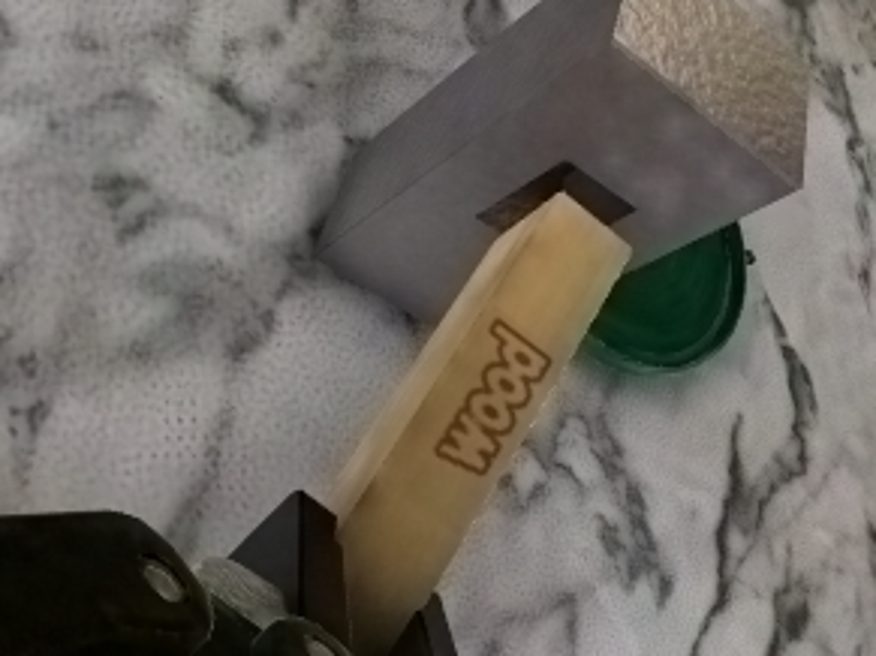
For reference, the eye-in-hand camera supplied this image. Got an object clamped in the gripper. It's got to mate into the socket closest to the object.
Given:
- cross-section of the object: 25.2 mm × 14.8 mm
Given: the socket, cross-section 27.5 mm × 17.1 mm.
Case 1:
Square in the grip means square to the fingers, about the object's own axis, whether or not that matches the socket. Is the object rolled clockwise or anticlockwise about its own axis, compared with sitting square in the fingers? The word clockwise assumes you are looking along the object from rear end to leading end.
anticlockwise
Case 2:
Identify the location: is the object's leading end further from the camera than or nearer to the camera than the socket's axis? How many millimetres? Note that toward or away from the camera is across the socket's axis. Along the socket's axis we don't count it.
nearer, 14.9 mm
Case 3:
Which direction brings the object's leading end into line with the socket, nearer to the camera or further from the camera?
further
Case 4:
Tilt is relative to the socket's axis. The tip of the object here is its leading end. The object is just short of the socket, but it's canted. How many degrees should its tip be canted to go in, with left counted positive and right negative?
+16°
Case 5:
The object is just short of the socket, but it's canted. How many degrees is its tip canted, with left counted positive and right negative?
-16°
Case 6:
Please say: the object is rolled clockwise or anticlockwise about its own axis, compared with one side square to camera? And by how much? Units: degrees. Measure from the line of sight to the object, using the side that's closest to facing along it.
clockwise, 13°
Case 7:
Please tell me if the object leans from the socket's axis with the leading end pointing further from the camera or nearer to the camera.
nearer
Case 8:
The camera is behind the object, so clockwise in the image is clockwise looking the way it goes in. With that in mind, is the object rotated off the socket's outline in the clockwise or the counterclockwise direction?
It's rotated off in the counterclockwise direction.
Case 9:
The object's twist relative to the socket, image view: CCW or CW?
CCW
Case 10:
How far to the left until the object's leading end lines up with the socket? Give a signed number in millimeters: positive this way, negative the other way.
+2.7
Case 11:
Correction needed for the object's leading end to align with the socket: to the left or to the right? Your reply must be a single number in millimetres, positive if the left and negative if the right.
+2.7
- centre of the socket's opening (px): (553, 213)
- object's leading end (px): (562, 243)
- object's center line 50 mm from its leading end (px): (399, 501)
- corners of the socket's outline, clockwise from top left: (473, 216), (565, 159), (638, 209), (542, 260)
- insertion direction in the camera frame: [0.18, -0.79, 0.59]
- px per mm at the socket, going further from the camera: 3.2
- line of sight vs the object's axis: 60°
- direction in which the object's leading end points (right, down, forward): [0.45, -0.72, 0.53]
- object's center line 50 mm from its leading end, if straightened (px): (492, 532)
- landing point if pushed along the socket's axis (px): (580, 167)
